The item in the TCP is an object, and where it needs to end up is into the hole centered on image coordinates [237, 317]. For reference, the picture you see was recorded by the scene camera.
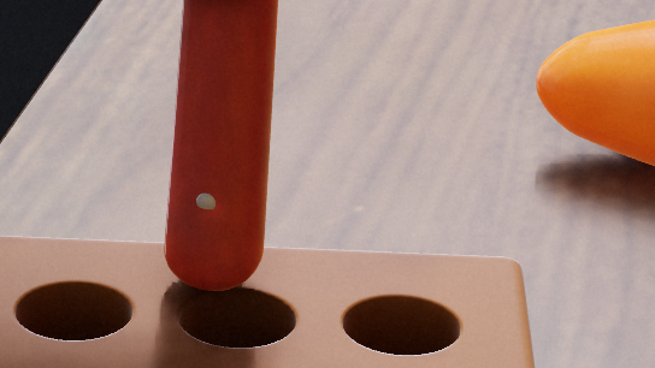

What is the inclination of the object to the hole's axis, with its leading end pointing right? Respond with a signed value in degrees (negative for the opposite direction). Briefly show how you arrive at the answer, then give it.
Leading end at [211, 280]
30 mm back along its center line: [218, 125]
If it were straight, that would be at [214, 123]
The difference has a component of 3.9 px right
At about 5.98 px/mm, that's 3.9 / 5.98 = 0.7 mm
Its top leans asin(0.7 / 30) = 1° that way, so its leading end points left
Answer: -1
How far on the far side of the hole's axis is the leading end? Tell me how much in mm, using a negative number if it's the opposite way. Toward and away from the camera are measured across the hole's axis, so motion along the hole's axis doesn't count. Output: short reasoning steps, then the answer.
Leading end at [211, 280], hole at [237, 317]
Gap along the axis ≈ 1.7 mm
Pushed straight in, it lands at [211, 288]
Its miss has a component of 28.4 px away from the camera
Scale that way ≈ 2.87 px/mm
Offset = 28.4 / 2.87 = 9.9 mm
Answer: 9.9
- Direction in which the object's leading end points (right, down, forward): [-0.03, 0.86, 0.51]
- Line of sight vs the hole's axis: 60 degrees
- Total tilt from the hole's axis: 2 degrees
